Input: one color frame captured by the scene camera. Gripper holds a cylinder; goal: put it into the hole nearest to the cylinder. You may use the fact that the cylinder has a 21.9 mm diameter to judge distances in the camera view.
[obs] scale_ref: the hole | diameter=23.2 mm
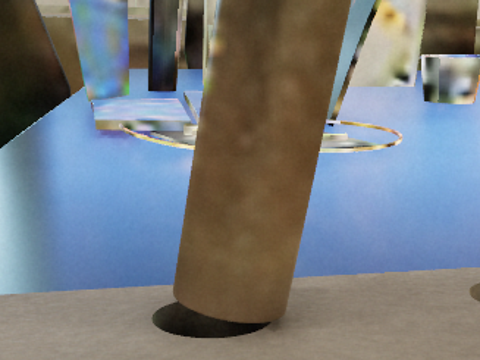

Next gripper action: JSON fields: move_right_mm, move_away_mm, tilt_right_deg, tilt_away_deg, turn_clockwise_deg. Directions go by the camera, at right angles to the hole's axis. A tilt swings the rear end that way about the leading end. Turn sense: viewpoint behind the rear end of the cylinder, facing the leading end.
{"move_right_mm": -3.3, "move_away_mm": -0.3, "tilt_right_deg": -10, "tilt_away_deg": 2, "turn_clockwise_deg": 0}

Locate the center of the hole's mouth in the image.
[212, 316]

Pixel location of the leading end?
[229, 300]

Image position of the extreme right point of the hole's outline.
[273, 315]

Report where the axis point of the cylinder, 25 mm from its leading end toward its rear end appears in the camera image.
[253, 172]

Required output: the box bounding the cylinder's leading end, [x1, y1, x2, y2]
[172, 279, 285, 324]

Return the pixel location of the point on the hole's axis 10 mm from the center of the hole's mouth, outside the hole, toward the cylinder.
[211, 266]

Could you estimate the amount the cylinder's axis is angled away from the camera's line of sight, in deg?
70

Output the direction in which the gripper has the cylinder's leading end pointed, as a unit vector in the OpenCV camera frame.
[-0.20, 0.90, 0.39]

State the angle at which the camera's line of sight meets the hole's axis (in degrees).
70

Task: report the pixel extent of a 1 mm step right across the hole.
5.2

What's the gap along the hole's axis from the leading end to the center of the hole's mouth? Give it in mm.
3 mm

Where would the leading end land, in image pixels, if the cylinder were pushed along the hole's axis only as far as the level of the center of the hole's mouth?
[229, 315]

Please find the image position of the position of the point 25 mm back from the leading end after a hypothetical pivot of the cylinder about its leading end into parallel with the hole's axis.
[227, 168]
